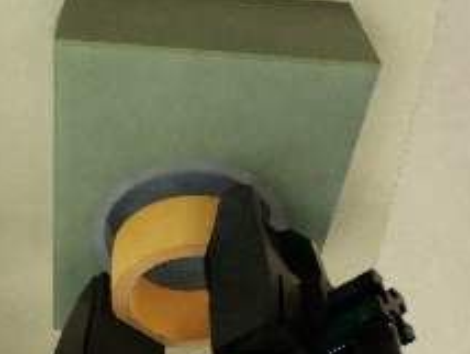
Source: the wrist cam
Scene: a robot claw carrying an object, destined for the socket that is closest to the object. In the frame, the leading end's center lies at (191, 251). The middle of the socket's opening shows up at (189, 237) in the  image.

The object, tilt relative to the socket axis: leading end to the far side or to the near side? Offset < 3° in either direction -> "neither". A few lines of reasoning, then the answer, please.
If it were straight, the object would be seen about 45° from end-on
It's seen about 49° from end-on
Its tail end leans 49 - 45 = 4° to the far side, so its leading end points to the near side
Final answer: near side
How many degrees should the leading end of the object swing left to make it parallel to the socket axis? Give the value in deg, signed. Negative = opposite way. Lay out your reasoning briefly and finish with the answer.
Leading end at (191, 251)
10 mm back along its center line: (193, 282)
If it were straight, that would be at (192, 280)
The difference has a component of 0.9 px right
At about 4.04 px/mm, that's 0.9 / 4.04 = 0.2 mm
Its tail end leans asin(0.2 / 10) = 1° that way, so its leading end points left
Final answer: -1
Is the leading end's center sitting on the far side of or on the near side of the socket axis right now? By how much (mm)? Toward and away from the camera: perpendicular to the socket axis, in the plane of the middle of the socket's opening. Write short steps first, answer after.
Leading end at (191, 251), socket at (189, 237)
Gap along the axis ≈ 2.6 mm
Pushed straight in, it lands at (190, 244)
Its miss has a component of 7.2 px to the far side
Scale that way ≈ 2.78 px/mm
Offset = 7.2 / 2.78 = 2.6 mm
Final answer: far side, 2.6 mm
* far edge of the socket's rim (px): (192, 296)
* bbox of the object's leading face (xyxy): [113, 195, 269, 300]
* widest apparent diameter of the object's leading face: 157 px
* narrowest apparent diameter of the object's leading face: 105 px
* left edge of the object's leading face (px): (113, 255)
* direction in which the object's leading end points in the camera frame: [0.01, -0.63, 0.78]
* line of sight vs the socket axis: 44°
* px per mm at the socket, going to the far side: 2.8
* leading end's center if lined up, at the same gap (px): (189, 244)
